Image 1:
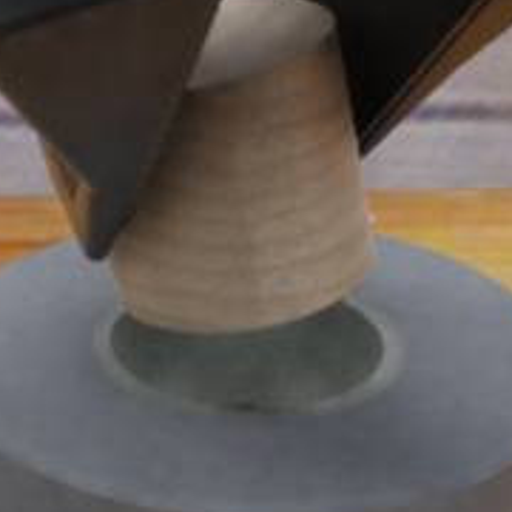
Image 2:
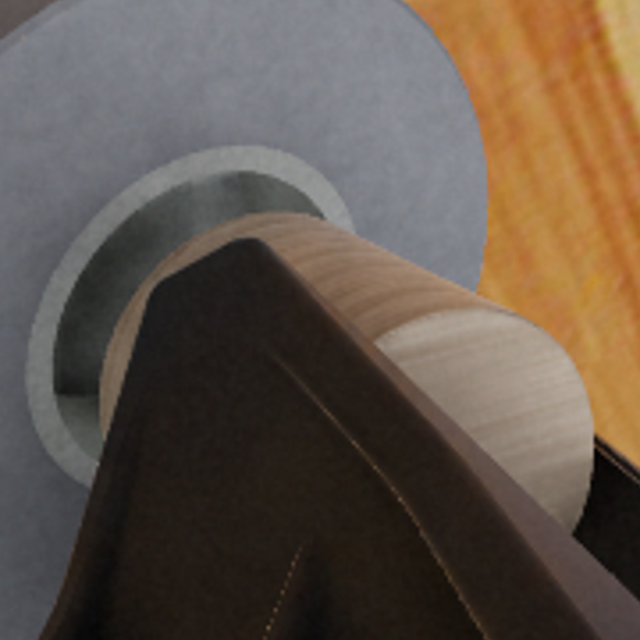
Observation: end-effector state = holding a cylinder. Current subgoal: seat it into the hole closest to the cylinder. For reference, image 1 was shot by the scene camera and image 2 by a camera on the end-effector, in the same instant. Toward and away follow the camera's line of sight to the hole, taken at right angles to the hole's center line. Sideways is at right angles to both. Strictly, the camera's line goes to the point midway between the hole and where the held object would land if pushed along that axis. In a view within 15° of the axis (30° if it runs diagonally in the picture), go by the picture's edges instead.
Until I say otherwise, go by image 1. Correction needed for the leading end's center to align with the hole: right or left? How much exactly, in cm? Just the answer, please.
0.02 cm right
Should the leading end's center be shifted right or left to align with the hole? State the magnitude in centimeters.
0.02 cm right
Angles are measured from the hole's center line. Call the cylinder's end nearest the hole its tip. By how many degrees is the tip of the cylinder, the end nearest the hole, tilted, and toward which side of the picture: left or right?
10.2° to the right
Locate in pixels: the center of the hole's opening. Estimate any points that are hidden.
[245, 340]
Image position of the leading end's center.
[244, 270]
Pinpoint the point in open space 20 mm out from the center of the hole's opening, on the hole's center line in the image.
[246, 182]
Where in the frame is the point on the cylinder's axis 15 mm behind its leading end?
[221, 152]
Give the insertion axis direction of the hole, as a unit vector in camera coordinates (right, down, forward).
[0.03, 0.97, 0.25]
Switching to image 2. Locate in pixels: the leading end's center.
[256, 373]
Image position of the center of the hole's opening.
[206, 329]
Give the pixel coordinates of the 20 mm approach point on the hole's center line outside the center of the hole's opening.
[330, 427]
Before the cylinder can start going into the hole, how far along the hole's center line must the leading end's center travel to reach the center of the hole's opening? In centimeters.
0.92 cm
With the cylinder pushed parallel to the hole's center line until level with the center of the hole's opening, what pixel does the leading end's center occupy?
[202, 330]
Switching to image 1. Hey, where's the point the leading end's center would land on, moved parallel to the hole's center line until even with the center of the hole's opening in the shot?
[244, 341]
